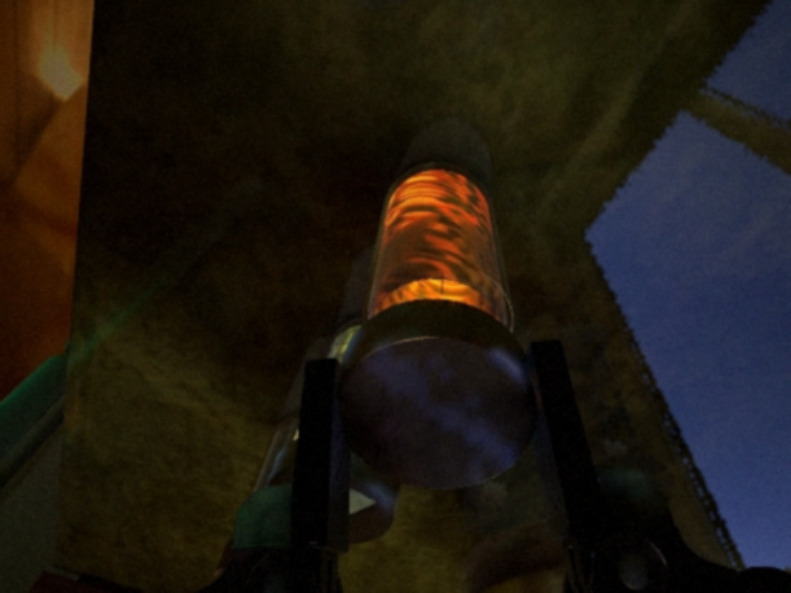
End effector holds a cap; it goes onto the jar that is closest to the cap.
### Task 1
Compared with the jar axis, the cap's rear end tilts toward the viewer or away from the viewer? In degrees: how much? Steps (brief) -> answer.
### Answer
Leading end at (433, 381)
10 mm back along its center line: (432, 409)
If it were straight, that would be at (431, 412)
The difference has a component of 2.9 px toward the viewer
At about 3.1 px/mm, that's 2.9 / 3.1 = 0.9 mm
Its rear end leans asin(0.9 / 10) = 5° that way, so its leading end points away from the viewer
Answer: toward, 5°
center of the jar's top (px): (434, 356)
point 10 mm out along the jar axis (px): (433, 384)
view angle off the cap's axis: 39°
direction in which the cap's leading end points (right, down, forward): [0.09, -0.48, 0.87]
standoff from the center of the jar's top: 8.2 mm
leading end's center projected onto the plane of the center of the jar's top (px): (435, 358)
